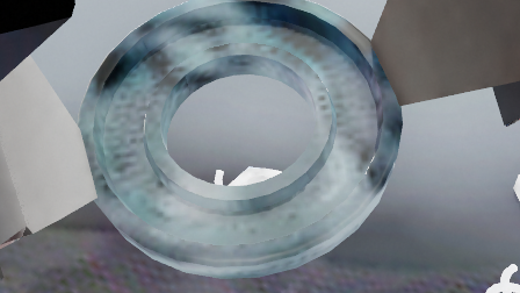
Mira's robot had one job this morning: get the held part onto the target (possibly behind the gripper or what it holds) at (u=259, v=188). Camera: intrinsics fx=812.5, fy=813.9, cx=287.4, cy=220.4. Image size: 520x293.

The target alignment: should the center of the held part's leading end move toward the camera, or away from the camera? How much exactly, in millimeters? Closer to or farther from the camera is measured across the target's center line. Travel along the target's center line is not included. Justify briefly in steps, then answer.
Bottom at (241, 135), target at (259, 188)
Gap along the axis ≈ 7.2 mm
Pushed straight on, it lands at (241, 166)
Its miss has a component of 21.6 px away from the camera
Scale that way ≈ 4.87 px/mm
Offset = 21.6 / 4.87 = 4.4 mm
Answer: toward, 4.4 mm
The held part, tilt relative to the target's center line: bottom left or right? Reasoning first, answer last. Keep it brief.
Bottom at (241, 135)
10 mm back along its center line: (233, 97)
If it were straight, that would be at (241, 87)
The difference has a component of 7.5 px left
At about 7.07 px/mm, that's 7.5 / 7.07 = 1.1 mm
Its top leans asin(1.1 / 10) = 6° that way, so its bottom points right
Answer: right
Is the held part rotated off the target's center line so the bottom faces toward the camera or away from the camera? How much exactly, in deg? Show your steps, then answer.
If it were straight, the held part would be seen about 43° from end-on
It's seen about 33° from end-on
Its top leans 43 - 33 = 10° toward the camera, so its bottom points away from the camera
Answer: away, 10 degrees
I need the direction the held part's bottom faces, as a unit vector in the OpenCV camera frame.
[0.06, 0.45, 0.89]
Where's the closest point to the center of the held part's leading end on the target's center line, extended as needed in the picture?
(260, 158)
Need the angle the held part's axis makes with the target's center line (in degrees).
12 degrees
